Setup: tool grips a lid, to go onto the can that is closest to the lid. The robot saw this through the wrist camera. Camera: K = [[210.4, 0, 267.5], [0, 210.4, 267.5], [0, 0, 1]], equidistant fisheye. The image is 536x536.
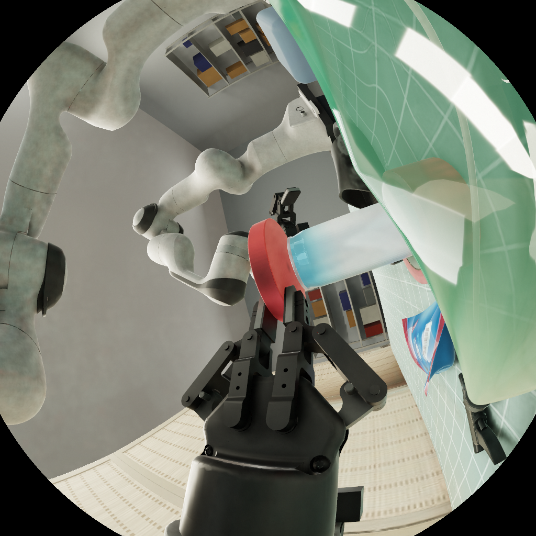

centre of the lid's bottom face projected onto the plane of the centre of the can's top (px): (299, 263)
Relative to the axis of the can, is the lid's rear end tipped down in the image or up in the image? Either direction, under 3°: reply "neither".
neither
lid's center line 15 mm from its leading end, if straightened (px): (274, 272)
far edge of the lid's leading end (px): (298, 263)
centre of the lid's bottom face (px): (288, 267)
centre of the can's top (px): (298, 263)
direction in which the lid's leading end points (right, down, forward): [0.89, -0.30, -0.34]
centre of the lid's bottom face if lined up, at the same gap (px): (286, 267)
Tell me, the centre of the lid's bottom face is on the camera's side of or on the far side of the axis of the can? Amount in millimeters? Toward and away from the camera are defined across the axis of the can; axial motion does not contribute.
Unclear from this view: probably between 3.0 mm to the far side and 21.0 mm to the far side. A closer look or another angle would help.
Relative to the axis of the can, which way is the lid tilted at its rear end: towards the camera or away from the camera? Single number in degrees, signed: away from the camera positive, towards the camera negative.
0
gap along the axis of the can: 10.9 mm
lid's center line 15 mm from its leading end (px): (273, 272)
